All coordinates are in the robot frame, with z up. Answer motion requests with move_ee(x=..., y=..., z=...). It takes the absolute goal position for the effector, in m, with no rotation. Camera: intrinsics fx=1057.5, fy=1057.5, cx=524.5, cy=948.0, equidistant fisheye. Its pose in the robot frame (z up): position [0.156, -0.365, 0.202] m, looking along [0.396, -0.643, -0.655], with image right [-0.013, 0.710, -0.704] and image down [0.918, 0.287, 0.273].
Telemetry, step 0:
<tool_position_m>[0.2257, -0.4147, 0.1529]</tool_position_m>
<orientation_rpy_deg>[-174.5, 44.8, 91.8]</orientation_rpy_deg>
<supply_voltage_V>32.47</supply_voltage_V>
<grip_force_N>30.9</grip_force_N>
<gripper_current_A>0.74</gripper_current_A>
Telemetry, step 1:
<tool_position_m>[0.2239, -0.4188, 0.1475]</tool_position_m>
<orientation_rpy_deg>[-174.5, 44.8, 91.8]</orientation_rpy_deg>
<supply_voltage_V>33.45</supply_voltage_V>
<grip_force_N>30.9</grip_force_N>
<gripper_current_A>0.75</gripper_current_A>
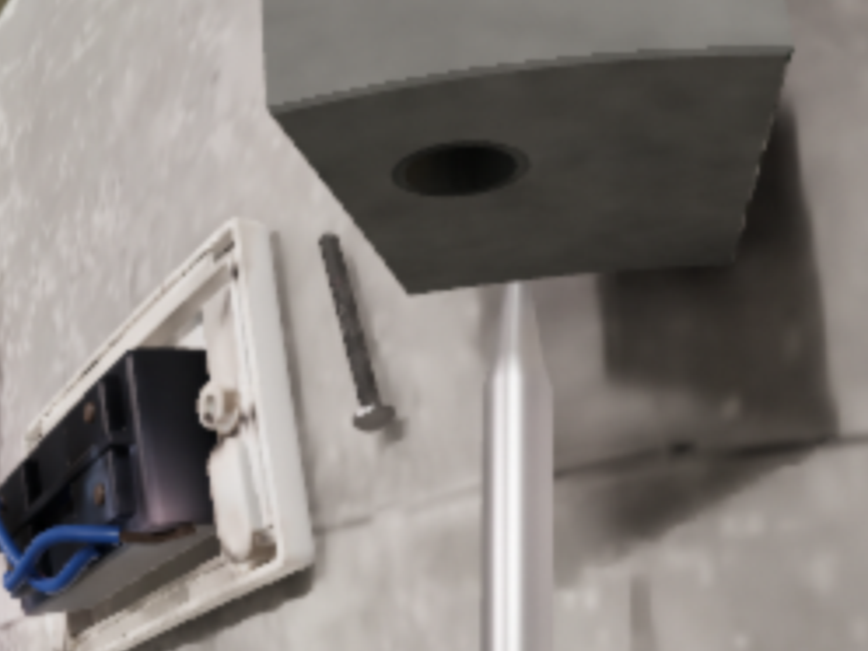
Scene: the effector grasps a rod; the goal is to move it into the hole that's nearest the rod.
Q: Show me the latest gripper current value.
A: 0.75 A
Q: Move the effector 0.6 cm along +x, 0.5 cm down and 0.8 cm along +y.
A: move_ee(x=0.2299, y=-0.4108, z=0.1425)
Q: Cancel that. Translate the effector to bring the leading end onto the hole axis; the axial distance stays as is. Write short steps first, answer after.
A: Now at [0.2239, -0.4188, 0.1475]
Move by [0.0004, -0.0025, 0.0028]
x: 0.2239 + 0.0004 = 0.2243
y: -0.4188 - 0.0025 = -0.4213
z: 0.1475 + 0.0028 = 0.1503
Answer: move_ee(x=0.2243, y=-0.4213, z=0.1503)
